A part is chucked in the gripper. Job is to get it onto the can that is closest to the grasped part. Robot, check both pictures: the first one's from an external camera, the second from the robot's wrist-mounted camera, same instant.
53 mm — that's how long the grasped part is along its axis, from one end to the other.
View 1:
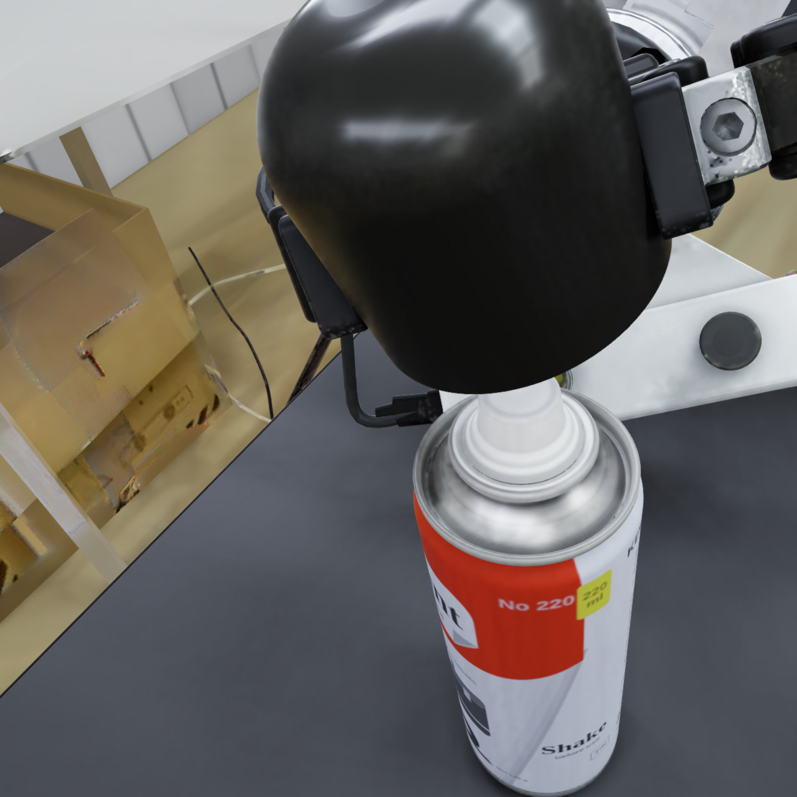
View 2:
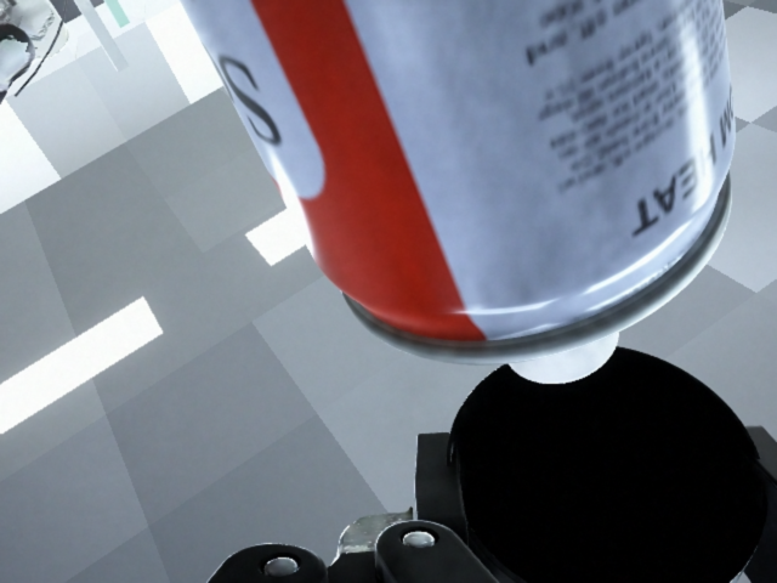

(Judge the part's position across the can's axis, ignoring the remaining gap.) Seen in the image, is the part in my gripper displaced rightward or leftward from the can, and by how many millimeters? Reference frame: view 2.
Rightward, 1 mm

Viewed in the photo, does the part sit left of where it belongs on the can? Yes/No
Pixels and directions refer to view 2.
No

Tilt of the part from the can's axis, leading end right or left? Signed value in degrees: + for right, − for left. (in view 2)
16

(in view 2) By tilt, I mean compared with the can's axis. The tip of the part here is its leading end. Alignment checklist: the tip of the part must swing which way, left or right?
left

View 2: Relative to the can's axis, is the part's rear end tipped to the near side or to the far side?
far side

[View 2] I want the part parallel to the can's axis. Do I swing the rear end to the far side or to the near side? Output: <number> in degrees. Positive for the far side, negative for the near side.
-7

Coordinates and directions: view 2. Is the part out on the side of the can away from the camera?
Yes

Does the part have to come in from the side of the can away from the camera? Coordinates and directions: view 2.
Yes
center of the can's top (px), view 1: [519, 390]
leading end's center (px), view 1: [514, 270]
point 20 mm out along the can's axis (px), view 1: [514, 315]
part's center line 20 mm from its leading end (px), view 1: [471, 182]
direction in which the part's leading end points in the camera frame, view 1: [0.44, 0.57, 0.69]
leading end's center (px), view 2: [602, 462]
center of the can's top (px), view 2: [562, 343]
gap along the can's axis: 31 mm
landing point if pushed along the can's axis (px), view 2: [564, 335]
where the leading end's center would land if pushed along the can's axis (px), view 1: [522, 395]

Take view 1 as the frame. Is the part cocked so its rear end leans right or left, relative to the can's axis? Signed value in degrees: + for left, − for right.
17
